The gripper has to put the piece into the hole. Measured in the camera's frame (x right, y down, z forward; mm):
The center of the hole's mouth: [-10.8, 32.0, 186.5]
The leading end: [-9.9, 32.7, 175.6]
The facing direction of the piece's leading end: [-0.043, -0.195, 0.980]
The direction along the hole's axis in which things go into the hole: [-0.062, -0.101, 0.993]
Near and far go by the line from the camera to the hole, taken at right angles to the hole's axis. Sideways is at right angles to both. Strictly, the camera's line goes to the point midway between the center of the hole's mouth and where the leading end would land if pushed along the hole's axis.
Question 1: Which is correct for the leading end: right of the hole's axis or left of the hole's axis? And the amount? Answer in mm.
Right, 0.2 mm

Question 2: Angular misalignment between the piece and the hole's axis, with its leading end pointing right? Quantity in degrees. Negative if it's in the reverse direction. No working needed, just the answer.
1

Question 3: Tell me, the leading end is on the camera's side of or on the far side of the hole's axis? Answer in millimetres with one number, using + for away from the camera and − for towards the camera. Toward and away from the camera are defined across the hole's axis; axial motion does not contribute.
-0.4

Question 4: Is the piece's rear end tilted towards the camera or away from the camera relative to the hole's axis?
Away
